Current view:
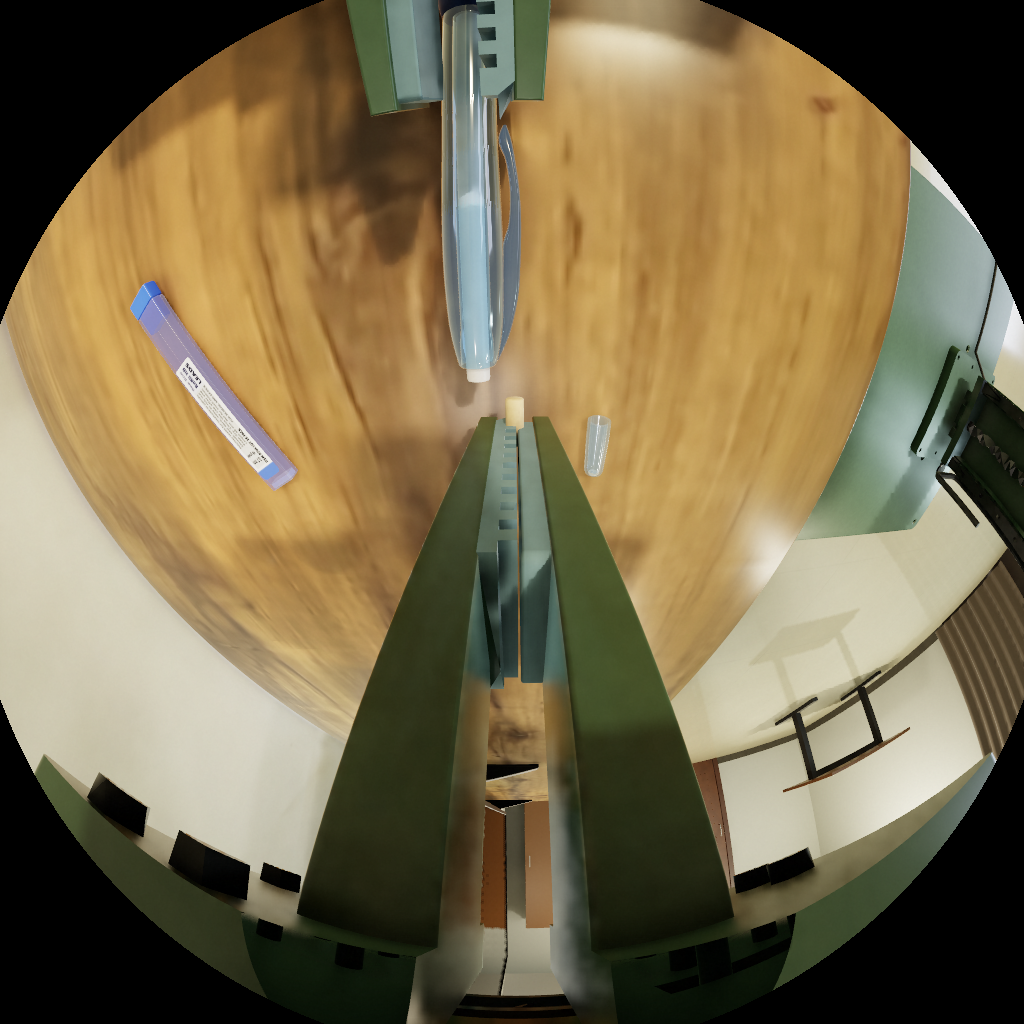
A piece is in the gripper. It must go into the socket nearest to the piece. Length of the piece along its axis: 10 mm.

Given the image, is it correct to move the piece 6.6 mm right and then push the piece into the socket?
No. That move goes the wrong way. Tilt the piece's rear end 8° to the far side, pivoting on its leading end. Move the piece 6.6 mm left. Then guide it straight in.
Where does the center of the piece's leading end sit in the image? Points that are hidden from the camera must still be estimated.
[514, 397]
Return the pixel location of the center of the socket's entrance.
[478, 379]
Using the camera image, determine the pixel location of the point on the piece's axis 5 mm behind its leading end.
[514, 422]
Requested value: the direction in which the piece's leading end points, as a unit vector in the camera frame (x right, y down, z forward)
[-0.02, -0.87, -0.48]
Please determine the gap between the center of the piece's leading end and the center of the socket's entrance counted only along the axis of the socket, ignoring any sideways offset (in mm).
4.1
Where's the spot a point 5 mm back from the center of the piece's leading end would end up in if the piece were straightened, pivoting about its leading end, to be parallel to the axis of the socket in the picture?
[514, 421]
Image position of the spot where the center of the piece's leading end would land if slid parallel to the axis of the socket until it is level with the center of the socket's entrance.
[514, 377]
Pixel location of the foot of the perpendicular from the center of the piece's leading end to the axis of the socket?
[480, 399]
